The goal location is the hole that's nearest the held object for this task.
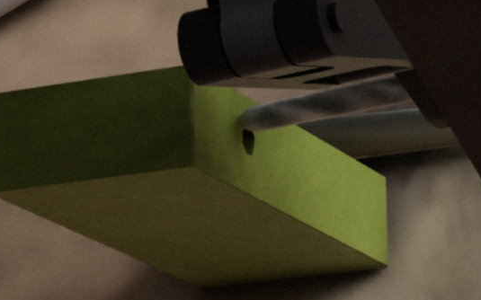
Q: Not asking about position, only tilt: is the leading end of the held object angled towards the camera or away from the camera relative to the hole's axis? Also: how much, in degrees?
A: towards, 1°

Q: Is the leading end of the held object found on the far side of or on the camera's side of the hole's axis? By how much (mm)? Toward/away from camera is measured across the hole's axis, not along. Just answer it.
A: camera's side, 5 mm

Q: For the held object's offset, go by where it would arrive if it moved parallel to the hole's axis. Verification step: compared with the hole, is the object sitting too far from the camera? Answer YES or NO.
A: NO

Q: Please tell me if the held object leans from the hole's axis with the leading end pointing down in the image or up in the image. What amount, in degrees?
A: down, 3°
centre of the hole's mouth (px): (248, 140)
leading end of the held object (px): (238, 122)
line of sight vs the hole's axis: 66°
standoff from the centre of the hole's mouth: 0 mm
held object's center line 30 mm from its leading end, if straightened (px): (381, 102)
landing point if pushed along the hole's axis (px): (236, 122)
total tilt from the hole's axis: 4°
